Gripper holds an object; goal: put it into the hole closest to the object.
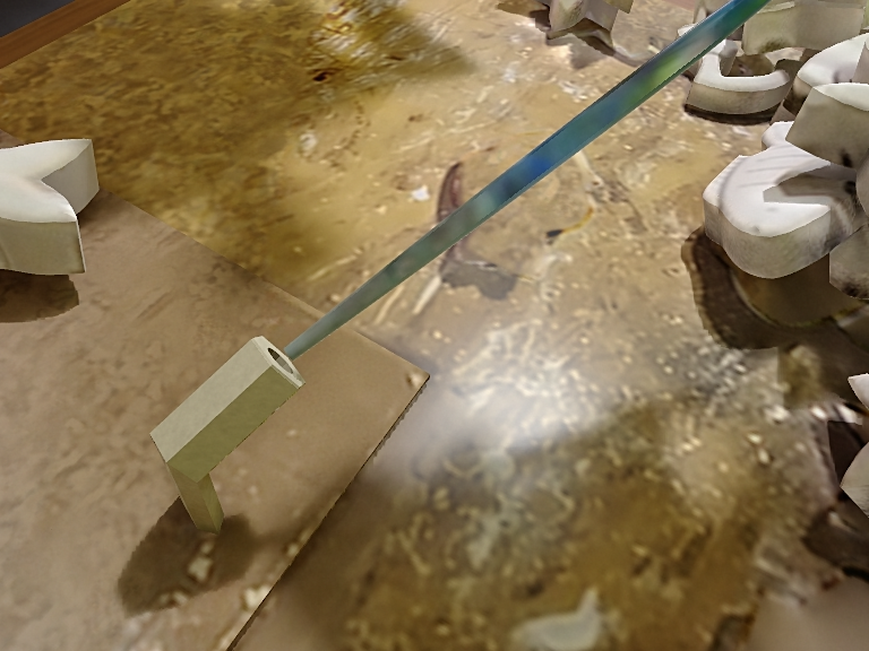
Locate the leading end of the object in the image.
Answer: (288, 354)
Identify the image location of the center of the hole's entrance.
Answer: (280, 360)
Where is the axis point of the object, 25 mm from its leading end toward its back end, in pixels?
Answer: (377, 286)
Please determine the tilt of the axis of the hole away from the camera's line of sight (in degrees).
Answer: 78
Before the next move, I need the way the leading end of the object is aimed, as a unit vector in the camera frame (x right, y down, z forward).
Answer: [-0.79, 0.61, -0.03]
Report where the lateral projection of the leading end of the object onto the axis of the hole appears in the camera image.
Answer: (288, 353)
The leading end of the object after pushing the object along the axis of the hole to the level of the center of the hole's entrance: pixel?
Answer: (280, 362)
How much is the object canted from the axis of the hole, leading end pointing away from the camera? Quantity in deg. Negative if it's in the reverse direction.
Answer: -2
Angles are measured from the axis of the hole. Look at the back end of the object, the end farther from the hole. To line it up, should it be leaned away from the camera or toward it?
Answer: Toward it
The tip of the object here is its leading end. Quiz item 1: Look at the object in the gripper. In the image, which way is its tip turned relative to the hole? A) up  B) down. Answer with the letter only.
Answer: A
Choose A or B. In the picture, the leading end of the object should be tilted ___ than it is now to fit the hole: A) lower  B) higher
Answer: A
